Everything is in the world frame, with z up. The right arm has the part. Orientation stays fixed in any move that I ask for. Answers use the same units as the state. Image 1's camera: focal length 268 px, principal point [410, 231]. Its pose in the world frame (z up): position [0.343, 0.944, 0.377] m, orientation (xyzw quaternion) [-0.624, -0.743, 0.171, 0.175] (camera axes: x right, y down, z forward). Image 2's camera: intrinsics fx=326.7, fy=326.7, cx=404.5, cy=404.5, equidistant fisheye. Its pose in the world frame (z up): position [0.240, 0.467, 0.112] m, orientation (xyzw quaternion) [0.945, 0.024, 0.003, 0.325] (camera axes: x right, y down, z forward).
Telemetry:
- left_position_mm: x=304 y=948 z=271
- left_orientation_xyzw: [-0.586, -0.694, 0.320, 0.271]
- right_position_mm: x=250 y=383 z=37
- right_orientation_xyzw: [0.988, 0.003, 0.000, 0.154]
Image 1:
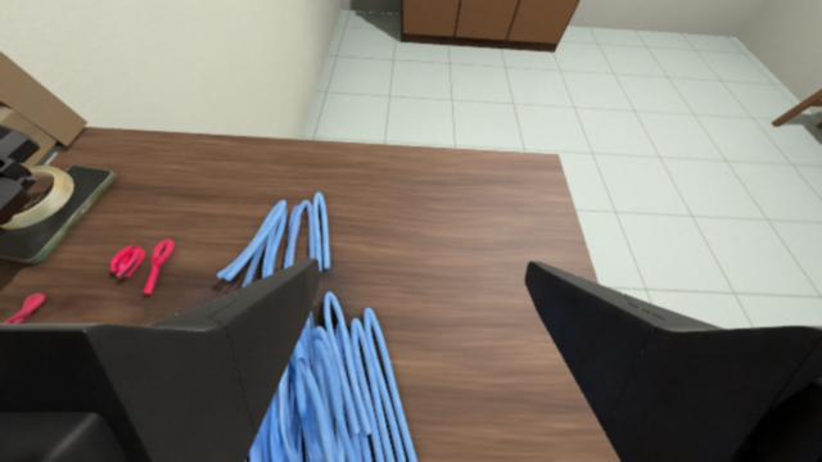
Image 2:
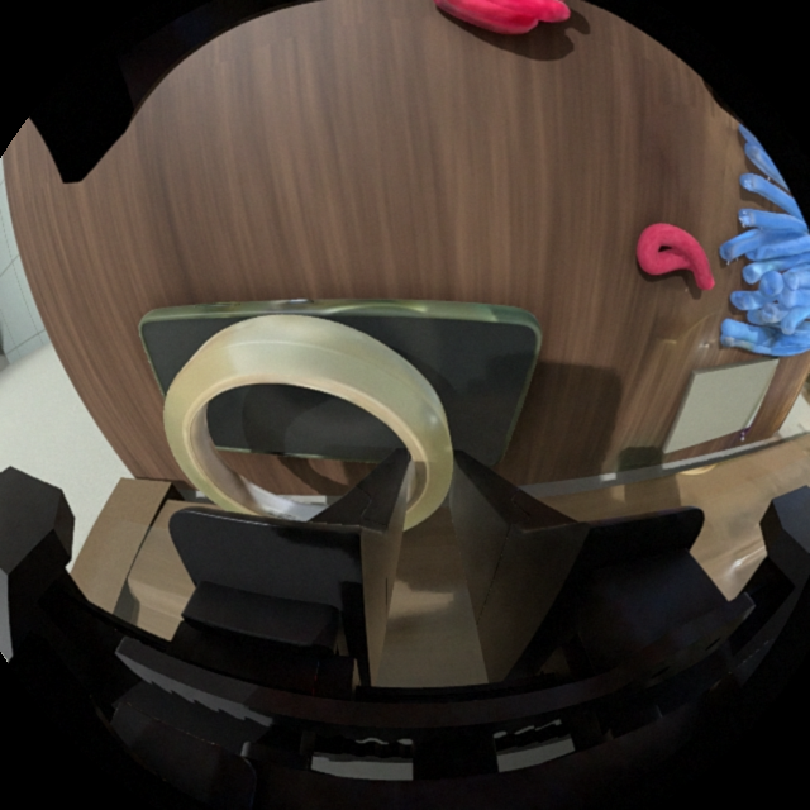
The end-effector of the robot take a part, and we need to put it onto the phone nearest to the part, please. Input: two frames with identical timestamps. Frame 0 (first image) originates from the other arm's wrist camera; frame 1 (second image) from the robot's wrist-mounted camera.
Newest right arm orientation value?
[0.988, 0.003, 0.000, 0.154]

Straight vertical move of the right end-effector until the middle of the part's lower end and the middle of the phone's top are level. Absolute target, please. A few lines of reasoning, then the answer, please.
Now at x=250 y=383 z=37
Move by x=0 y=0 z=-21
x: 250 + 0 = 250
y: 383 + 0 = 383
z: 37 - 21 = 16
Answer: x=250 y=383 z=16

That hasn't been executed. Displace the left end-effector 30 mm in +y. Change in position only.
x=0 y=30 z=0
